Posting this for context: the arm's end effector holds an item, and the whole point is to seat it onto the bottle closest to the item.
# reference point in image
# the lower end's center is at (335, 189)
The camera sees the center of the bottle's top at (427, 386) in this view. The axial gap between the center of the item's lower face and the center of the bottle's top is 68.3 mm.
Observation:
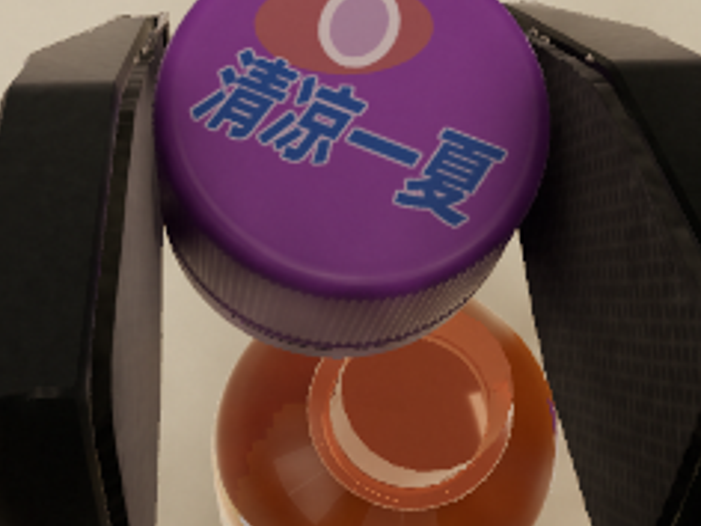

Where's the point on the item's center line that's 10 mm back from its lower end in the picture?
(346, 143)

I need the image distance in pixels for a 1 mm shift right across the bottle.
7.1

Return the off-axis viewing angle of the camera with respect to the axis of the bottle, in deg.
15°

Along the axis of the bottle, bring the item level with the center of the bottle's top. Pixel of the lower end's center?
(299, 368)

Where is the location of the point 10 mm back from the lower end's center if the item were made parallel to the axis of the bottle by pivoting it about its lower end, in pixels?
(344, 142)

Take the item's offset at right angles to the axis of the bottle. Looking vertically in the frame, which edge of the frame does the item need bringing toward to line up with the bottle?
The bottom edge

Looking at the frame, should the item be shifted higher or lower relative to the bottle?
Lower

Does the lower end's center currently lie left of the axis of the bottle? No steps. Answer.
Yes

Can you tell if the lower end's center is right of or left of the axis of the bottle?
Left
